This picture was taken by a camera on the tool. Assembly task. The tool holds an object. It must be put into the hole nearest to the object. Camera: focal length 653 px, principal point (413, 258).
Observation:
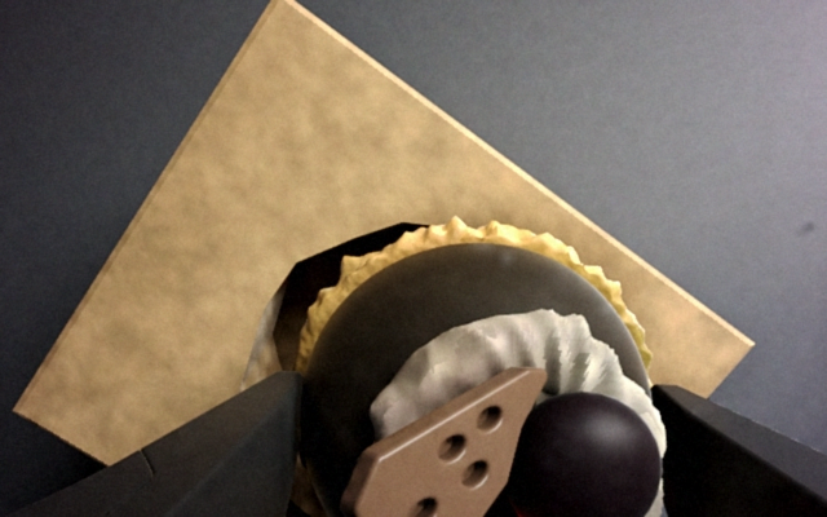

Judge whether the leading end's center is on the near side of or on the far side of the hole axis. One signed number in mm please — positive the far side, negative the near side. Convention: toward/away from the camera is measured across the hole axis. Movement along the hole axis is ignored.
-1.5
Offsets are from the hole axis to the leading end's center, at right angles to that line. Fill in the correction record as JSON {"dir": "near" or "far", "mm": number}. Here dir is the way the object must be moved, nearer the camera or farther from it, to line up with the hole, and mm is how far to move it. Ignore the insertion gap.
{"dir": "far", "mm": 1.5}
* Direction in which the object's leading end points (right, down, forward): [-0.02, -0.22, 0.97]
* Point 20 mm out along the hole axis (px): (419, 453)
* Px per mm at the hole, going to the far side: 4.9
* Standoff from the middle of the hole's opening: 2.6 mm
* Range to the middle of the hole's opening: 12.5 cm
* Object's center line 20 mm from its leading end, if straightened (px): (478, 445)
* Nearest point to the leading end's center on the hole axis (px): (417, 403)
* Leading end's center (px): (466, 389)
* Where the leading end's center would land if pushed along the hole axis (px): (464, 383)
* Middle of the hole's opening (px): (417, 397)
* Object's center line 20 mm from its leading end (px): (478, 444)
